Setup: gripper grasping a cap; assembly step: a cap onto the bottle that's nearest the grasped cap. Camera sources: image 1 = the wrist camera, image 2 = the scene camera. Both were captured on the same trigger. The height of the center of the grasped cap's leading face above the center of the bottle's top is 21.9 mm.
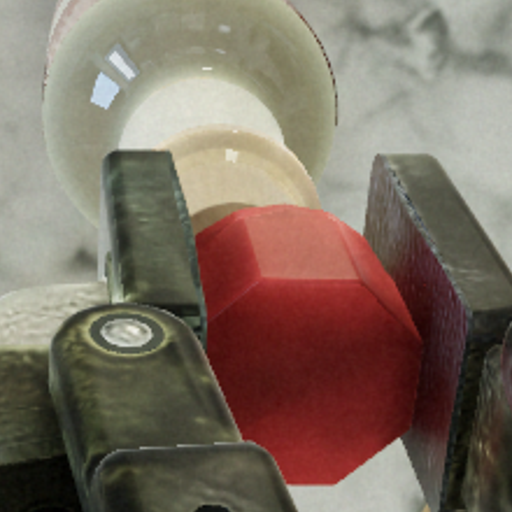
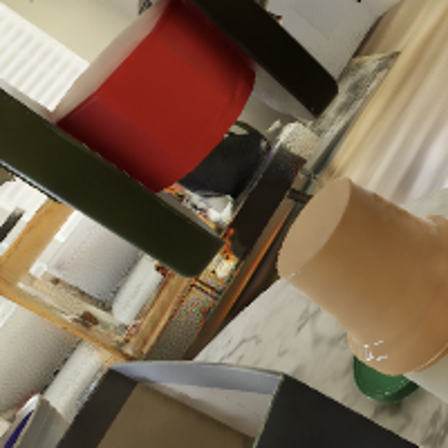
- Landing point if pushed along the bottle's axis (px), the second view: (313, 209)
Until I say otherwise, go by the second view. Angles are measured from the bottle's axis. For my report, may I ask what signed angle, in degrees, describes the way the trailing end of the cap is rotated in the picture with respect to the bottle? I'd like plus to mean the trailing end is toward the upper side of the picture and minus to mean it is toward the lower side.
+4.1°
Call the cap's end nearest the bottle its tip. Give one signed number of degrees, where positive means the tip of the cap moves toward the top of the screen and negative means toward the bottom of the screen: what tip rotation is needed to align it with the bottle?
4.1
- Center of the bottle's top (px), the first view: (232, 275)
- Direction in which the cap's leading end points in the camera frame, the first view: [-0.07, -0.45, 0.89]
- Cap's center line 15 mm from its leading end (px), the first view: (299, 388)
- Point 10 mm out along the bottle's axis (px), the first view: (240, 303)
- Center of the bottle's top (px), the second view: (313, 224)
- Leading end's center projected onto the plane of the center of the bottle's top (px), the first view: (252, 245)
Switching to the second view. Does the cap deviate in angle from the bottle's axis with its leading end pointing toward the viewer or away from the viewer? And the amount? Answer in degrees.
Away, 10.8°
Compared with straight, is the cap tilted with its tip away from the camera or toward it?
It's tilted with its tip away from the camera.
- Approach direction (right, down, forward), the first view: [-0.02, -0.27, 0.96]
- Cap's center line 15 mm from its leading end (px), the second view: (109, 58)
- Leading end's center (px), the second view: (196, 128)
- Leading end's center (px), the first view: (273, 308)
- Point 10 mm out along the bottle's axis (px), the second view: (259, 188)
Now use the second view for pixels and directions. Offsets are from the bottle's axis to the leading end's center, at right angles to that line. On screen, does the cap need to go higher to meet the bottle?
No
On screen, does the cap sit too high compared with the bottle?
Yes
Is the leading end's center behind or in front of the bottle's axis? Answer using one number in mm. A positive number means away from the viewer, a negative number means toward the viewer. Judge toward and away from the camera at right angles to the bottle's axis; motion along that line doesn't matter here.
+3.8
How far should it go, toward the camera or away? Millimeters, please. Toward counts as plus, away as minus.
+3.8 mm
